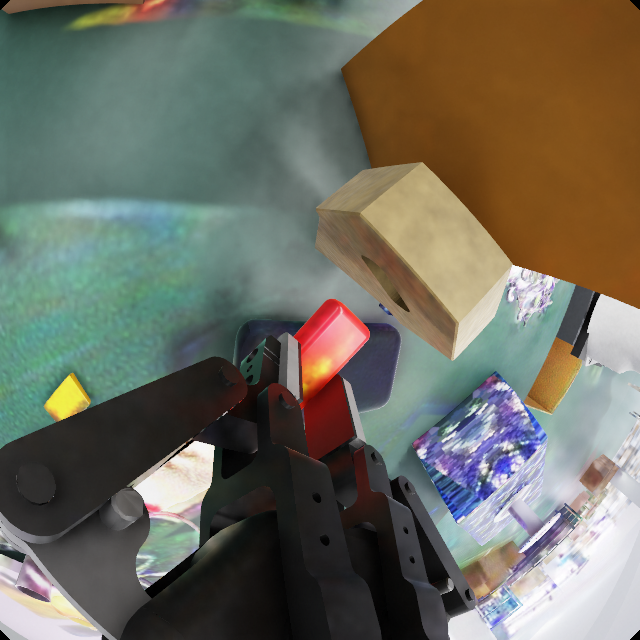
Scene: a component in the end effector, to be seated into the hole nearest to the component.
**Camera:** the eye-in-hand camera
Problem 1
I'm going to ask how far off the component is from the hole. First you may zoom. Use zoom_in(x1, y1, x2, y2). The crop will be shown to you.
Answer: zoom_in(270, 220, 460, 410)
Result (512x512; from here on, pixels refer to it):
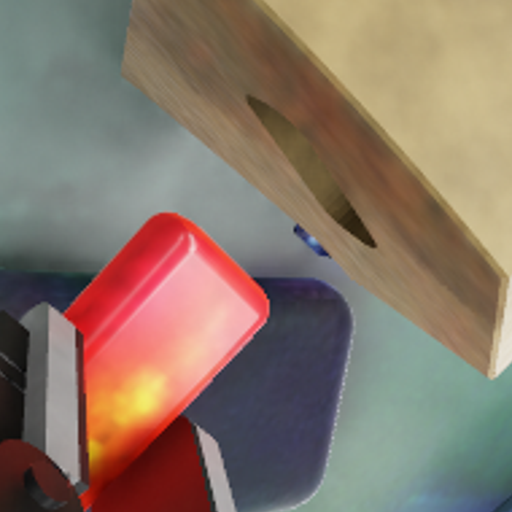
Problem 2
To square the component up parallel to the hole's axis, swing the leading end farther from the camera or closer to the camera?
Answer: farther
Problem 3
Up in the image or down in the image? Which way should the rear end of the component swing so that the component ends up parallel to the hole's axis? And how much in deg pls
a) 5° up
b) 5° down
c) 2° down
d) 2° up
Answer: a
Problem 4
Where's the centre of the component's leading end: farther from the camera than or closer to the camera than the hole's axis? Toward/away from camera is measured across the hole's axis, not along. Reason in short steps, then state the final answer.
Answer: Leading end at [226, 253], hole at [313, 173]
Gap along the axis ≈ 17.6 mm
Pushed straight in, it lands at [309, 177]
Its miss has a component of 5.4 px farther from the camera
Scale that way ≈ 1.42 px/mm
Offset = 5.4 / 1.42 = 3.8 mm
Answer: farther
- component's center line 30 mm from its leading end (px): [95, 396]
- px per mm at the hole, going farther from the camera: 1.5
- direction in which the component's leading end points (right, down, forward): [0.67, -0.74, -0.05]
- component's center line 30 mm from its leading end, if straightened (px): [81, 384]
